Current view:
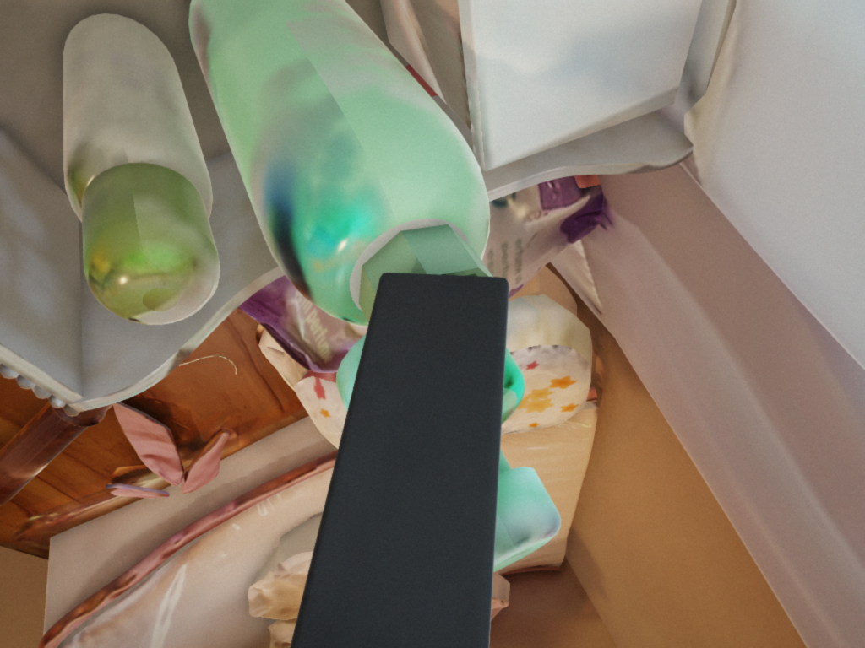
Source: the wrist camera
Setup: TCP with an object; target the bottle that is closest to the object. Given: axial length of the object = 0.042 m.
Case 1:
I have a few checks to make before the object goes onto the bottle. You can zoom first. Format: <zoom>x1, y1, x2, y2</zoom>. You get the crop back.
<zoom>160, 208, 600, 648</zoom>
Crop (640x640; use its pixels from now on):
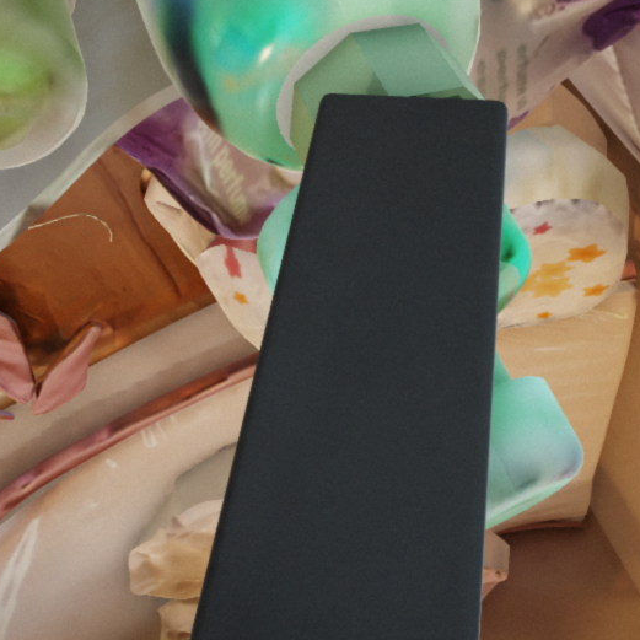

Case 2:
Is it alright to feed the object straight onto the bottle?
Not yet. Swing the object's back end 5 deg towards the camera, pivoting on its leading end. Move the object 8.8 mm right. Then guide it straight on.
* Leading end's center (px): [369, 213]
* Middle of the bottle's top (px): [411, 161]
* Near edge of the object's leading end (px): [332, 157]
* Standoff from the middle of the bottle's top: 3.8 mm
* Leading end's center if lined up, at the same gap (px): [423, 180]
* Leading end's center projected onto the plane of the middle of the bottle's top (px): [359, 193]
